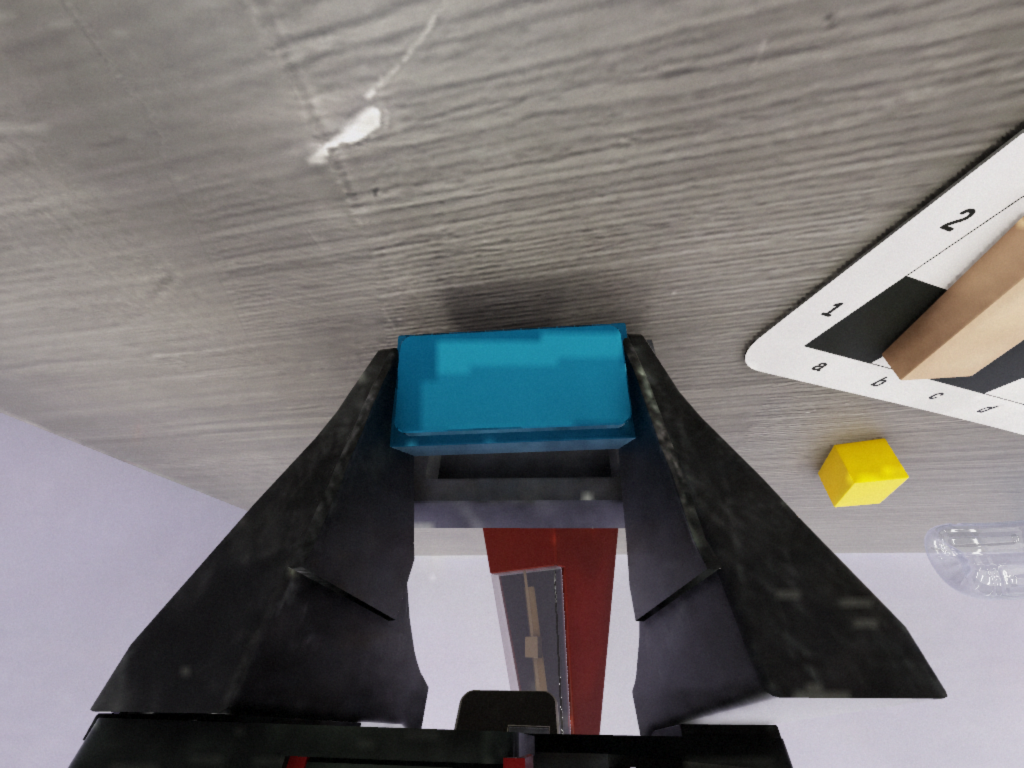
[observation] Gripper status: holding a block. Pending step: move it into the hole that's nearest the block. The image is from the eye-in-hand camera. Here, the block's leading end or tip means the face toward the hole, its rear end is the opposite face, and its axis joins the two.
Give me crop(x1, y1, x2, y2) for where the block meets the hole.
crop(390, 230, 730, 570)
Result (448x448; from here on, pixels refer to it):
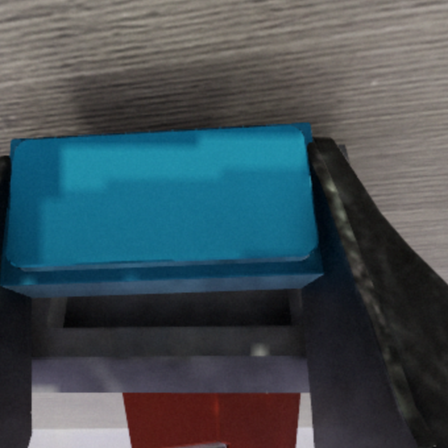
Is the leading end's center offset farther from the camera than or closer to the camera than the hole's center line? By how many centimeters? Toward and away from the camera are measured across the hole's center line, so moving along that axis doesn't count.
closer, 0.01 cm
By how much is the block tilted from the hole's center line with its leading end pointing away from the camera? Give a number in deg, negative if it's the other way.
+17.2
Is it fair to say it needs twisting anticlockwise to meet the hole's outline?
No
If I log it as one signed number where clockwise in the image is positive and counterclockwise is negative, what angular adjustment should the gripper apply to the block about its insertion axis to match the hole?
1.5°
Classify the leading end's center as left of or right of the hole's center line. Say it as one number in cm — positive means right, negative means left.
-0.01
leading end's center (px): (165, 226)
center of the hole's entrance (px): (172, 267)
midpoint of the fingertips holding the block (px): (163, 190)
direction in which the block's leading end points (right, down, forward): [0.07, 0.31, 0.95]
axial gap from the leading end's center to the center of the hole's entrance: 2.15 cm
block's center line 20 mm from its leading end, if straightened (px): (157, 174)
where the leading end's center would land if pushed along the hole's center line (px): (171, 268)
